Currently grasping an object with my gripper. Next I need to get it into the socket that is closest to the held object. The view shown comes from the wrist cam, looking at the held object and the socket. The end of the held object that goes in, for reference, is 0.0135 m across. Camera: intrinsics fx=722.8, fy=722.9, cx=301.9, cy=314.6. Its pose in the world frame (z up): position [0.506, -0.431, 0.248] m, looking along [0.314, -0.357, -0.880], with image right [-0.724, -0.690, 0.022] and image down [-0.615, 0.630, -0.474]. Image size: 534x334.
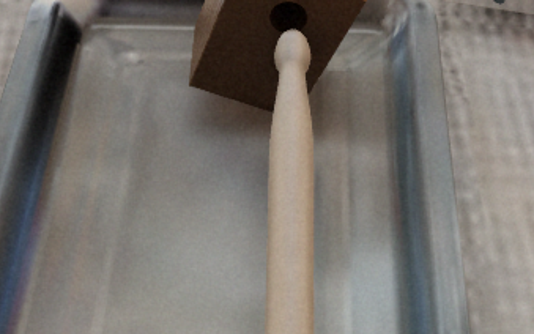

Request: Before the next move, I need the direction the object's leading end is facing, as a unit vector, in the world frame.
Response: [0.69, -0.72, 0.09]
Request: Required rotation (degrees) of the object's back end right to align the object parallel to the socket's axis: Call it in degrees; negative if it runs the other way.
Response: 0
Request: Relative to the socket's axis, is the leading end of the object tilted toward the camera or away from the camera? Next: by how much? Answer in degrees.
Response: toward, 5 deg
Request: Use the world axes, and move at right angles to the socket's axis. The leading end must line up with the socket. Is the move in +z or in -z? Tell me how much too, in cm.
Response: +z, 0.03 cm
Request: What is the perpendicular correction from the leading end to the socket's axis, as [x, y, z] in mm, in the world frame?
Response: [1.2, 1.2, 0.3]
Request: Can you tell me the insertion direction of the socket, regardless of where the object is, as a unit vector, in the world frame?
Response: [0.69, -0.72, 0.00]
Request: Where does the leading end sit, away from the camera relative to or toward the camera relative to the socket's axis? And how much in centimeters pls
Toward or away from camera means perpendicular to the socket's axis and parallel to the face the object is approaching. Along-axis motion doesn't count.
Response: away, 0.03 cm
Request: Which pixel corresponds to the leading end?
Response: [292, 34]
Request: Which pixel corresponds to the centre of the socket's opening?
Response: [288, 17]
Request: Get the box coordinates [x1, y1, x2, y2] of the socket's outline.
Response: [269, 1, 307, 33]
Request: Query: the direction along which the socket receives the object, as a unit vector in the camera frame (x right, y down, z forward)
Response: [0.00, -0.88, 0.47]
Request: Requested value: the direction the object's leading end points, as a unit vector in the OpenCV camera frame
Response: [0.00, -0.92, 0.39]
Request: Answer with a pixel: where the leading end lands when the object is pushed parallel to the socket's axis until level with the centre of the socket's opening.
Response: [292, 18]
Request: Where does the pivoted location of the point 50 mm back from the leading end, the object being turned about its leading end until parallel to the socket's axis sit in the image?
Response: [291, 134]
